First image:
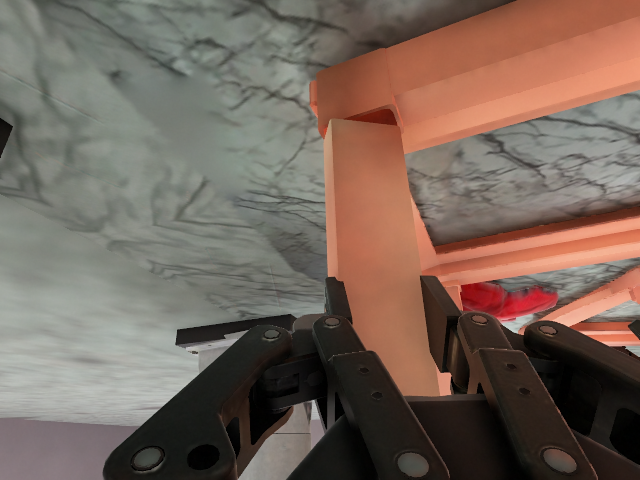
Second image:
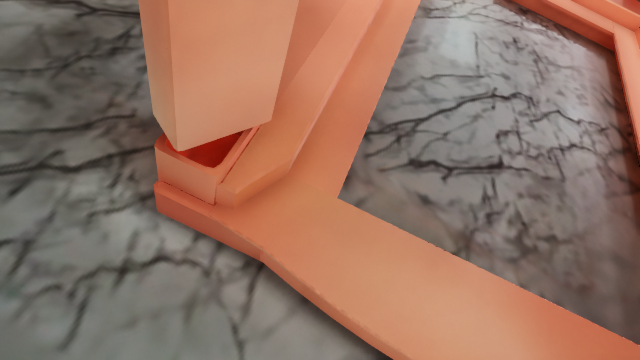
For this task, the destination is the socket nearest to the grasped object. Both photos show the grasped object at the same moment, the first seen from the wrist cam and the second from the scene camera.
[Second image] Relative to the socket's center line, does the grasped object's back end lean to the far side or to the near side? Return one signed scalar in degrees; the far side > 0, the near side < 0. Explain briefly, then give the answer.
If it were straight, the grasped object would be seen about 42° from end-on
It's seen about 42° from end-on
Its back end leans 42 - 42 = 0°
=> 0
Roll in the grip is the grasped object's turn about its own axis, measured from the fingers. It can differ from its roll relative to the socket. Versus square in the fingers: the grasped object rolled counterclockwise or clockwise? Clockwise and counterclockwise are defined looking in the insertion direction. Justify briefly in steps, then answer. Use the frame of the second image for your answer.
Across its leading end, its midline runs from [163, 130] to [259, 101]
Square in the fingers, that would run from [167, 136] to [255, 96]
So it's rolled about 8° clockwise
=> Clockwise
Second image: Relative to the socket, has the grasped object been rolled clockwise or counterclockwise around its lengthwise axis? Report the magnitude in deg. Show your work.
Across its leading end, its midline runs from [163, 130] to [259, 101]
Matched to the socket, that would run from [185, 149] to [238, 85]
So it's rolled about 33° clockwise
=> Clockwise, 33°
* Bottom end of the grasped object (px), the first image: [361, 135]
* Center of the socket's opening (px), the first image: [361, 130]
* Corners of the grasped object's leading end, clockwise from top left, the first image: [330, 117], [401, 126], [388, 152], [322, 145]
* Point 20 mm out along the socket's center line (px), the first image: [364, 161]
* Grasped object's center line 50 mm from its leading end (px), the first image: [368, 220]
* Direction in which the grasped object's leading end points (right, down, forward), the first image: [-0.02, -0.88, 0.47]
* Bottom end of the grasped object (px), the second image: [214, 115]
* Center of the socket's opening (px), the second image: [215, 123]
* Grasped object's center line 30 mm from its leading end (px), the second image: [218, 43]
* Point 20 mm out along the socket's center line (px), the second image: [219, 81]
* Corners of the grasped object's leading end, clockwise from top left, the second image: [150, 109], [245, 83], [273, 120], [176, 153]
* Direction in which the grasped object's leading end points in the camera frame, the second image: [-0.26, 0.54, 0.80]
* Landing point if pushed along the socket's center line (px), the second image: [213, 122]
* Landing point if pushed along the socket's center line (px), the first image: [360, 129]
